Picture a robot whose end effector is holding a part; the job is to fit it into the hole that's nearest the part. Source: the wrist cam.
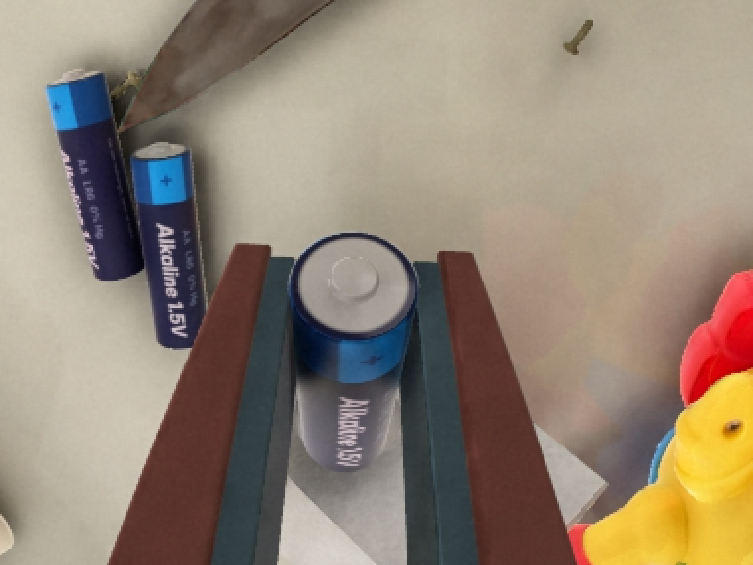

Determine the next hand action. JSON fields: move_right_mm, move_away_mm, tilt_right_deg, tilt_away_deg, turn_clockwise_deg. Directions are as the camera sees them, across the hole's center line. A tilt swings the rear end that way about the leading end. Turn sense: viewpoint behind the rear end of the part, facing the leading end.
{"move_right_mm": 0.5, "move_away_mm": 5.3, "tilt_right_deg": 0, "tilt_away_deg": 9, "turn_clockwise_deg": 0}
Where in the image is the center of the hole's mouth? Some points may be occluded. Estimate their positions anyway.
[348, 415]
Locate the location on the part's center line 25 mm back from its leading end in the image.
[348, 373]
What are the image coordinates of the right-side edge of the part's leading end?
[386, 435]
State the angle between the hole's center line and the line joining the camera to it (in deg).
29°
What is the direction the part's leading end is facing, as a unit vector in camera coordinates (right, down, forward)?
[-0.02, 0.52, 0.86]
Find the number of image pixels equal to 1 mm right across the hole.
5.7
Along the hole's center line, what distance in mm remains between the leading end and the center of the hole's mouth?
3.2 mm
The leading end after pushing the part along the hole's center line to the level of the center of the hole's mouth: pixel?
[344, 441]
